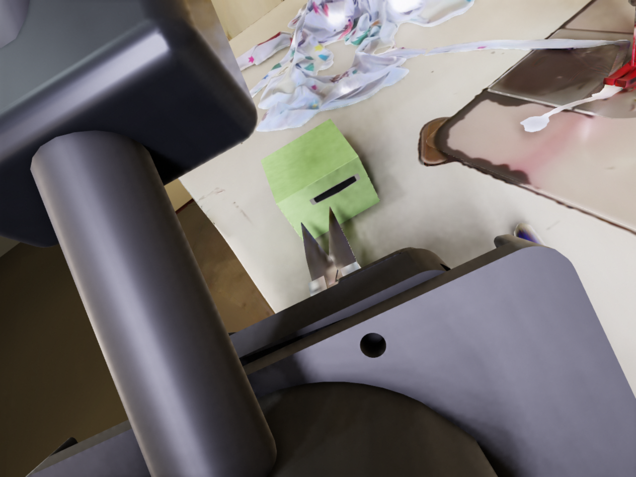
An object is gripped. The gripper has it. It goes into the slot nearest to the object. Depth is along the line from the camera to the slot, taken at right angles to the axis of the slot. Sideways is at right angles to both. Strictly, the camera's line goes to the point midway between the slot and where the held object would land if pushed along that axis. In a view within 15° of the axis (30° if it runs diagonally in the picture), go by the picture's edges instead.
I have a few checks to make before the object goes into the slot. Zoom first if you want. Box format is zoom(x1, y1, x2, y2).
zoom(230, 170, 400, 340)
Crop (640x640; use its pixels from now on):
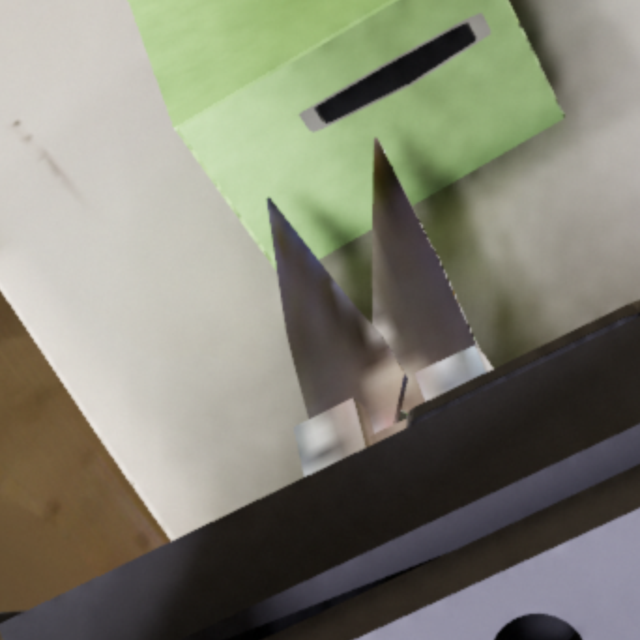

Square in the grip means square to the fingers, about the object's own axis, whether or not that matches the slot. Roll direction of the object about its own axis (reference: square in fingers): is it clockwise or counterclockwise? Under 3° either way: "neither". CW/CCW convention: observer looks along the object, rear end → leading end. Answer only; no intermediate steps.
neither

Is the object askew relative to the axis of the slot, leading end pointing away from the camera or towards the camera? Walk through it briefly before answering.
Leading end at (322, 168)
30 mm back along its center line: (377, 333)
If it were straight, that would be at (388, 306)
The difference has a component of 21.2 px away from the camera
At about 6.13 px/mm, that's 21.2 / 6.13 = 3.5 mm
Its rear end leans asin(3.5 / 30) = 7° that way, so its leading end points towards the camera
Final answer: Towards

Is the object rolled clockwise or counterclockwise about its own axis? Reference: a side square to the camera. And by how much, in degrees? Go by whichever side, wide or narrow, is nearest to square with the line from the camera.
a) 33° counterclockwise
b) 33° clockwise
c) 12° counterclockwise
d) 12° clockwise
c

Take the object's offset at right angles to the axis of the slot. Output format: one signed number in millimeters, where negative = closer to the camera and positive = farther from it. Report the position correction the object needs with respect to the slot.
-1.3

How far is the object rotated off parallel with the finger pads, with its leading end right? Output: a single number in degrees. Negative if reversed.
1

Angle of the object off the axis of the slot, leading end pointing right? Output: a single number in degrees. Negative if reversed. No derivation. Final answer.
5

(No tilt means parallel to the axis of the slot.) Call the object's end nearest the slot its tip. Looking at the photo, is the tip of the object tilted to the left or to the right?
To the right.

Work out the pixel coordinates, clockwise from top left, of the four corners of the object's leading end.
(264, 193), (377, 136), (380, 142), (268, 199)

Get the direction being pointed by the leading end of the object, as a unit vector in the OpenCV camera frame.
[-0.22, -0.70, 0.68]

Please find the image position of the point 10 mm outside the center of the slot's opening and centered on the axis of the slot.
(418, 113)

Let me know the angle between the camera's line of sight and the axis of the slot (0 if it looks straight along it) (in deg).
36°

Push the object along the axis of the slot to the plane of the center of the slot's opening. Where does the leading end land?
(305, 132)

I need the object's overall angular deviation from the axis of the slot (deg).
8°
